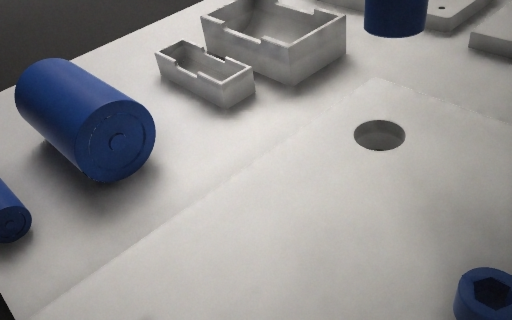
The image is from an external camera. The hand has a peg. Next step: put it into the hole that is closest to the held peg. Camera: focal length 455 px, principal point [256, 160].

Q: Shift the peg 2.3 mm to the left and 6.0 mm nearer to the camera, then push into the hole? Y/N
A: No. That move goes the wrong way. Swing the peg's top 7 degrees nearer to the camera, pivoting on its bottom. Move the peg 2.3 mm to the left and 6.0 mm further from the camera. Then slide it straight in.
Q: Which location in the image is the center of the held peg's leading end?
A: [393, 28]
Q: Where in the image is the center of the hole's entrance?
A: [379, 134]
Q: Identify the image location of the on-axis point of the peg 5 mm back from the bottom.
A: [395, 10]
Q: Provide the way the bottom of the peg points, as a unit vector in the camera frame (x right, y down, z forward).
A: [0.08, 0.83, 0.56]
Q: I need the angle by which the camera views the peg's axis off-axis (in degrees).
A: 72 degrees
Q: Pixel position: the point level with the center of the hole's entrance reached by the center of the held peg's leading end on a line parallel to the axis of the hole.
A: [385, 146]
